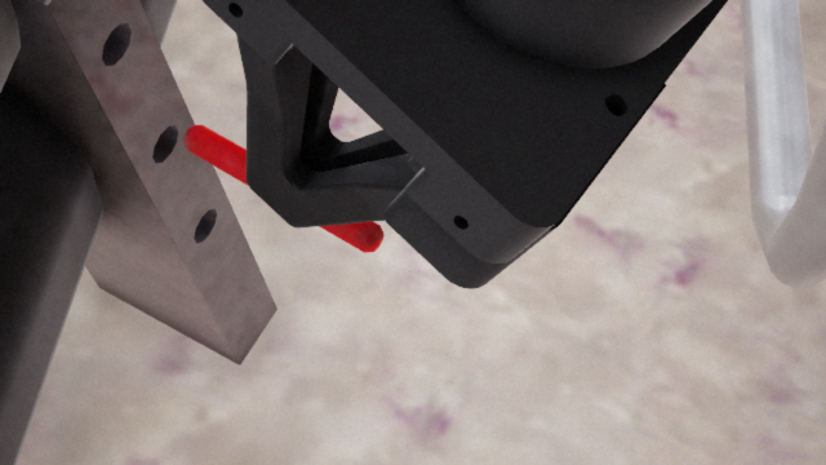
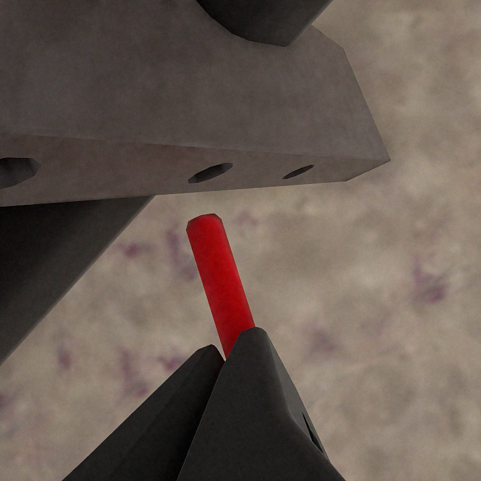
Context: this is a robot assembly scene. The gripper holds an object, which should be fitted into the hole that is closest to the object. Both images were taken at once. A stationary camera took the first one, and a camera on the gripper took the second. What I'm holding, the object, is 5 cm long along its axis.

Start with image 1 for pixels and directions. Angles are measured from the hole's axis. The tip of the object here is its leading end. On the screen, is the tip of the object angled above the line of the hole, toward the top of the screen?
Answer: Yes

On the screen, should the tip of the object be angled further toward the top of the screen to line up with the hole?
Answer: No

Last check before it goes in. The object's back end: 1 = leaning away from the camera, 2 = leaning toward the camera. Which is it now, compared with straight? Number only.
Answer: 2

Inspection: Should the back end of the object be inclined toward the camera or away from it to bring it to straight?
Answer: The back end should be inclined 3° away from the camera.

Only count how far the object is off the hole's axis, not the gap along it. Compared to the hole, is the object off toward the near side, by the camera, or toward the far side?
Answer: Toward the near side, 9 mm.

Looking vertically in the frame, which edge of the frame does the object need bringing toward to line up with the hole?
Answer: The bottom edge

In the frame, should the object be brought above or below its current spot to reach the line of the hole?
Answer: Below
